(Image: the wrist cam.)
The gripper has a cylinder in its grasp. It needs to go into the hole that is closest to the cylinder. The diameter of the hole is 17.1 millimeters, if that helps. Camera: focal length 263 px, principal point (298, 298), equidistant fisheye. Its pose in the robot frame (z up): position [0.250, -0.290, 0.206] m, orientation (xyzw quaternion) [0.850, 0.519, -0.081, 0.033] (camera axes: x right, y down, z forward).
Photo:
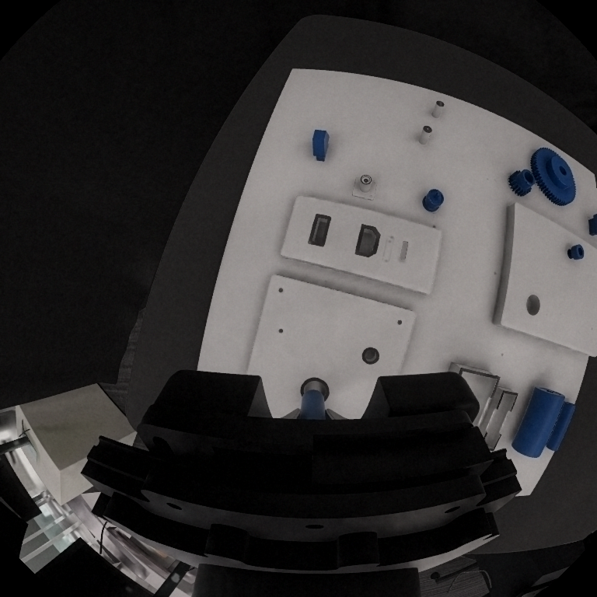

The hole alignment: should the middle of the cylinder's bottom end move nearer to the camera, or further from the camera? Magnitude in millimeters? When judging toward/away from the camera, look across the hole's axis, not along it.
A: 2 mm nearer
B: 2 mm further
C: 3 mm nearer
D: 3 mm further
C

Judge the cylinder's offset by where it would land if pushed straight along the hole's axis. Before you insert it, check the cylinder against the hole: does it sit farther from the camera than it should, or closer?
Farther

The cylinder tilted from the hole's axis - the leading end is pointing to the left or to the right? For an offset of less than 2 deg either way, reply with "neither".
left

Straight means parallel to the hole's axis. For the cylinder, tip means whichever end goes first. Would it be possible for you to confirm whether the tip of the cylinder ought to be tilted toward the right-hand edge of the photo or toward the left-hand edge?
It ought to be tilted toward the right-hand edge.

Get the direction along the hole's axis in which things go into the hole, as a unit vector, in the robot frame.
[0.00, 0.00, -1.00]

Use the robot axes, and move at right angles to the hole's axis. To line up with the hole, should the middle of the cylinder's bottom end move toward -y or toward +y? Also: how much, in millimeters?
2 mm +y

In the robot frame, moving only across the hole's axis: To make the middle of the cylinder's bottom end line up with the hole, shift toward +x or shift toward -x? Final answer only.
-x

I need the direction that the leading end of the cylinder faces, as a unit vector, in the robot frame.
[-0.07, -0.10, -0.99]
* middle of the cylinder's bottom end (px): (312, 399)
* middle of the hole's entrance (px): (314, 391)
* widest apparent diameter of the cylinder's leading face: 22 px
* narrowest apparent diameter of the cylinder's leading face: 20 px
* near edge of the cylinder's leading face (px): (316, 389)
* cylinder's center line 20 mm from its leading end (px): (312, 410)
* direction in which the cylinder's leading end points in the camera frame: [0.05, 0.01, 1.00]
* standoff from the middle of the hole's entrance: 9 mm
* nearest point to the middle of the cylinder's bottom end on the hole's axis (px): (313, 395)
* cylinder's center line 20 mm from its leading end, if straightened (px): (309, 410)
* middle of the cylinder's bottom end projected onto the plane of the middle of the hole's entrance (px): (314, 395)
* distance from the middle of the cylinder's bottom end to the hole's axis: 3 mm
